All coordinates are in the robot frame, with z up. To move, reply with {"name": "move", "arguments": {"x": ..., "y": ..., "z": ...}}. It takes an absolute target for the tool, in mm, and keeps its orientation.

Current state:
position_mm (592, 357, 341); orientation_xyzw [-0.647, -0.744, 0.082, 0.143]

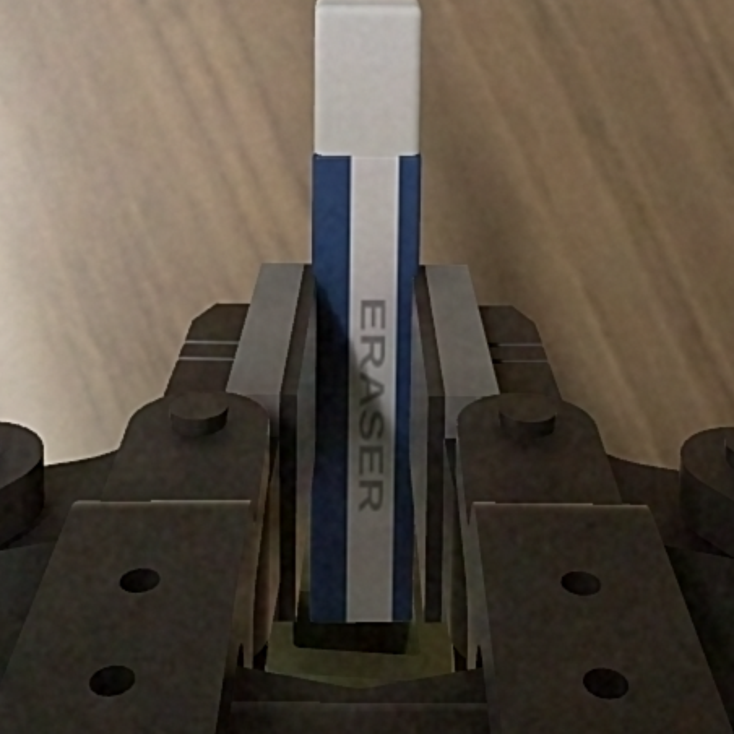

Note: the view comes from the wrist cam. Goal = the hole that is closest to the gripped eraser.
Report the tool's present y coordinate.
357 mm
